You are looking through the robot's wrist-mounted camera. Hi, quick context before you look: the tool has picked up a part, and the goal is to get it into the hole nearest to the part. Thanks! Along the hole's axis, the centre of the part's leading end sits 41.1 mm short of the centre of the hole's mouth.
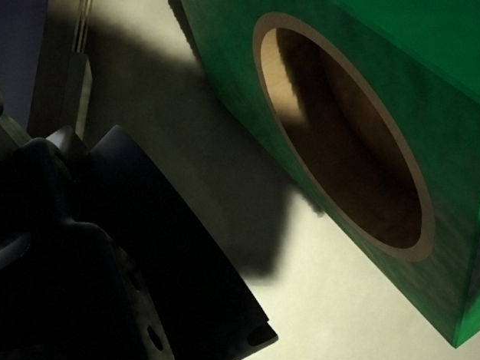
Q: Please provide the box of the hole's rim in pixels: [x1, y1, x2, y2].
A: [260, 27, 421, 248]

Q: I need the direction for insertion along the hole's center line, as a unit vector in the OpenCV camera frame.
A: [0.83, -0.54, 0.17]

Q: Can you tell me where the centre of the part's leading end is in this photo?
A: x=195, y=232

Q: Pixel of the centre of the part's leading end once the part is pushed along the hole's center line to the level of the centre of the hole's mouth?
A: x=333, y=141

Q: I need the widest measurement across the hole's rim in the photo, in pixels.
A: 258 px

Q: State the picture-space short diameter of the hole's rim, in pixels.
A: 89 px

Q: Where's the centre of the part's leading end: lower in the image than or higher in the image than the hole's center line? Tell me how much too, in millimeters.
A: 0 mm

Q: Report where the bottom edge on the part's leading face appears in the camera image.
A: x=274, y=338

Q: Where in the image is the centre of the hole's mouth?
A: x=333, y=142

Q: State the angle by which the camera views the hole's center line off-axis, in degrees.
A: 70.5 degrees

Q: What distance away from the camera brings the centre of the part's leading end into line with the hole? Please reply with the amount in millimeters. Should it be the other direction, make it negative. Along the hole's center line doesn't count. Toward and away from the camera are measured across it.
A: +1

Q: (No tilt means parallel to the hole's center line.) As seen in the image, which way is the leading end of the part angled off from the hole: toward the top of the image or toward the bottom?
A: top

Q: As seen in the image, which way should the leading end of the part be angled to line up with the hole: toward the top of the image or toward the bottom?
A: bottom

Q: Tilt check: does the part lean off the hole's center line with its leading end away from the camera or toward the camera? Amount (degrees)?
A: away, 0.3 degrees

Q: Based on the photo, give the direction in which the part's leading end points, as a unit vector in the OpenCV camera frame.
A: [0.79, -0.59, 0.17]
